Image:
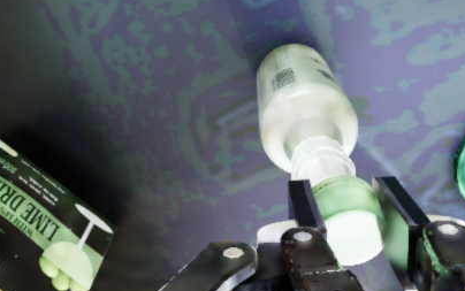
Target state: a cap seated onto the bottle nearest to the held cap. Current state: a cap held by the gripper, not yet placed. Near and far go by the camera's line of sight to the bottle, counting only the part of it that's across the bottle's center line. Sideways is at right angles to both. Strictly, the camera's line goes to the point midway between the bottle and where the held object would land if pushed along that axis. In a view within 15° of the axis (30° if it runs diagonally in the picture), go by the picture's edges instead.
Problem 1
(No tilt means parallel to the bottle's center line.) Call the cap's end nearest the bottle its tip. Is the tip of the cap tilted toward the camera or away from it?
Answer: toward
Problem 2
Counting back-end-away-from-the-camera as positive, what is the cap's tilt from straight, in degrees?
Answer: 6 degrees
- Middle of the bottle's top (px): [330, 199]
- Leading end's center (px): [340, 203]
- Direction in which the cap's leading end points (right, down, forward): [0.00, -0.50, 0.87]
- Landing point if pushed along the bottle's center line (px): [338, 198]
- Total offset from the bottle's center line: 2.8 mm
